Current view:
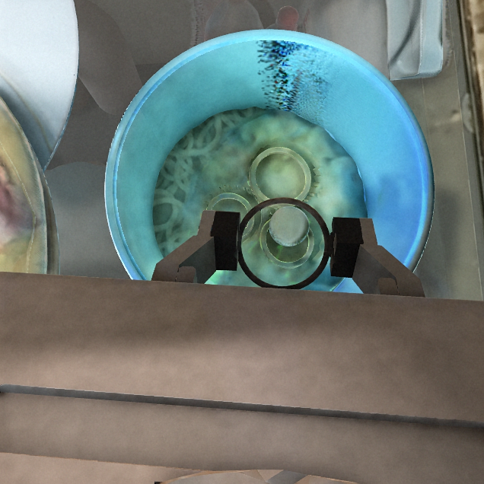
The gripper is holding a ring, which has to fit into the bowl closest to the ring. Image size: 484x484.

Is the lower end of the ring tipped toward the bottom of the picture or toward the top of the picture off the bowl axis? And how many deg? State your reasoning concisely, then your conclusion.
Lower end at [282, 244]
10 mm back along its center line: [283, 245]
If it were straight, that would be at [286, 242]
The difference has a component of 3.8 px toward the bottom of the picture
At about 2.56 px/mm, that's 3.8 / 2.56 = 1.5 mm
Its back end leans asin(1.5 / 10) = 9° that way, so its lower end points toward the top of the picture
Final answer: Up, 9°

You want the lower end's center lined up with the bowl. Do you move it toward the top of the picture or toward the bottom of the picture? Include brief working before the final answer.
Lower end at [282, 244], bowl at [272, 184]
Gap along the axis ≈ 36.4 mm
Pushed straight in, it lands at [272, 252]
Its miss has a component of 68.1 px toward the bottom of the picture
Scale that way ≈ 1.99 px/mm
Offset = 68.1 / 1.99 = 34.2 mm
Final answer: Up

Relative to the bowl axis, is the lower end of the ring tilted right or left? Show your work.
Lower end at [282, 244]
10 mm back along its center line: [283, 245]
If it were straight, that would be at [286, 242]
The difference has a component of 2.7 px left
At about 2.56 px/mm, that's 2.7 / 2.56 = 1.1 mm
Its back end leans asin(1.1 / 10) = 6° that way, so its lower end points right
Final answer: Right

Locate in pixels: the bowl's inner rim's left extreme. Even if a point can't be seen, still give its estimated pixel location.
[113, 182]

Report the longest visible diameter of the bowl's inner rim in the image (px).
312 px

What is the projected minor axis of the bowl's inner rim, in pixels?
303 px

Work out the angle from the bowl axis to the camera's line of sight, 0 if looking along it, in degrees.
15°

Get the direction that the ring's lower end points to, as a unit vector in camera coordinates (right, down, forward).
[0.07, -0.04, 1.00]

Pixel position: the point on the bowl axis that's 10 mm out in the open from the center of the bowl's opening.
[274, 179]

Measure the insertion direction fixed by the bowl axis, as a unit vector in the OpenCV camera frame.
[-0.04, 0.11, 0.99]
